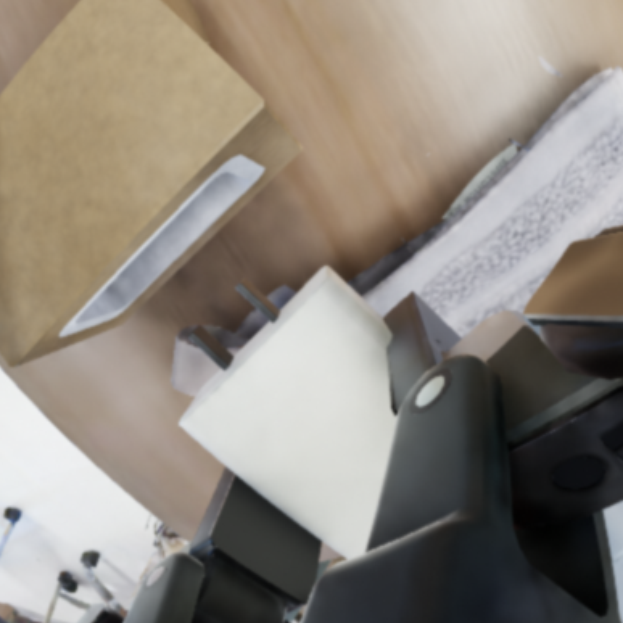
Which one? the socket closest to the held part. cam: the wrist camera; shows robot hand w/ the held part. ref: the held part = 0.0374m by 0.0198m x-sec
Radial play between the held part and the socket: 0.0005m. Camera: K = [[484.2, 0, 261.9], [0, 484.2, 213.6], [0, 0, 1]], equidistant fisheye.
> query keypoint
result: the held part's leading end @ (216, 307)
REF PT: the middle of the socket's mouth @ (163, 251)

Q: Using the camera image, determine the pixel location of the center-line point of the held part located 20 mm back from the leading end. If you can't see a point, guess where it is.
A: (297, 381)
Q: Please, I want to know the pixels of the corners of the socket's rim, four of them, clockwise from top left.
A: (222, 170), (253, 181), (124, 308), (69, 326)
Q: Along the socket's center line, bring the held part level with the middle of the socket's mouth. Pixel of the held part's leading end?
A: (167, 250)
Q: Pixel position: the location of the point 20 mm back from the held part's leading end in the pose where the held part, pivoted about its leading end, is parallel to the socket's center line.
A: (291, 389)
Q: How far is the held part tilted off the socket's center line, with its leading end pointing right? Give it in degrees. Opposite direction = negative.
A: -5
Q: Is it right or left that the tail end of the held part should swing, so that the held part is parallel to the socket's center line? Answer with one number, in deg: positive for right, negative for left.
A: -5
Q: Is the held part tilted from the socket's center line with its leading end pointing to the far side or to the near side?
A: Near side
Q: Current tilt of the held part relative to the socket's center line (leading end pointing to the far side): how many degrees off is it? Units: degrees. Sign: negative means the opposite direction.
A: -4
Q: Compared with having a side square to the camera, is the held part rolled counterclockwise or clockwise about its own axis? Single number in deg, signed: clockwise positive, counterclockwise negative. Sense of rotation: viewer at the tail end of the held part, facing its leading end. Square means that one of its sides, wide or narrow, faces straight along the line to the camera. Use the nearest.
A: -17
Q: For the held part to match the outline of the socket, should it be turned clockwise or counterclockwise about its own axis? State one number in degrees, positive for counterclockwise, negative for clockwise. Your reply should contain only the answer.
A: 2
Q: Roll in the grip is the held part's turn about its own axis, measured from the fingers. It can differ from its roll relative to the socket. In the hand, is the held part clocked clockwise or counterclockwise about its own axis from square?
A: Clockwise
